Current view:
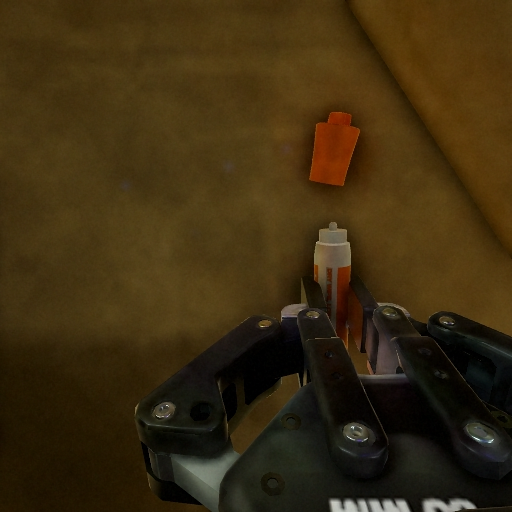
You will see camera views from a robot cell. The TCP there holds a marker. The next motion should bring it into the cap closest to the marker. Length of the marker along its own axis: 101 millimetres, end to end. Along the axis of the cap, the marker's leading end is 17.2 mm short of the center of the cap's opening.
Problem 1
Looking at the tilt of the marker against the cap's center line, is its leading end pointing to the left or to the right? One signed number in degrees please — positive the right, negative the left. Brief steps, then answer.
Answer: Leading end at (333, 221)
30 mm back along its center line: (331, 283)
If it were straight, that would be at (319, 280)
The difference has a component of 12.1 px to the right
At about 2.08 px/mm, that's 12.1 / 2.08 = 5.8 mm
Its back end leans asin(5.8 / 30) = 11° that way, so its leading end points to the left
Final answer: -11

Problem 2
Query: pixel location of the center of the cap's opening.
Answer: (326, 182)

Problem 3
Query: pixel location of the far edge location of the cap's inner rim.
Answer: (326, 181)

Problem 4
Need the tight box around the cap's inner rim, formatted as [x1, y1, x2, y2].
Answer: [311, 179, 341, 185]

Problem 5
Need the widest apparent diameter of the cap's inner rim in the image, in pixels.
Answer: 31

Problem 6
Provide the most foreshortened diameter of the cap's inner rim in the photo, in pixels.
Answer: 2

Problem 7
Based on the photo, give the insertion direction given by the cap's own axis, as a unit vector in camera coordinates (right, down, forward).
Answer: [0.15, -0.94, -0.31]

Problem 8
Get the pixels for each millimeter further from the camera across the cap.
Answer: 0.1

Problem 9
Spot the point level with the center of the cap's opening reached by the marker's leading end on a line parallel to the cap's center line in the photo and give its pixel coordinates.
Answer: (341, 184)
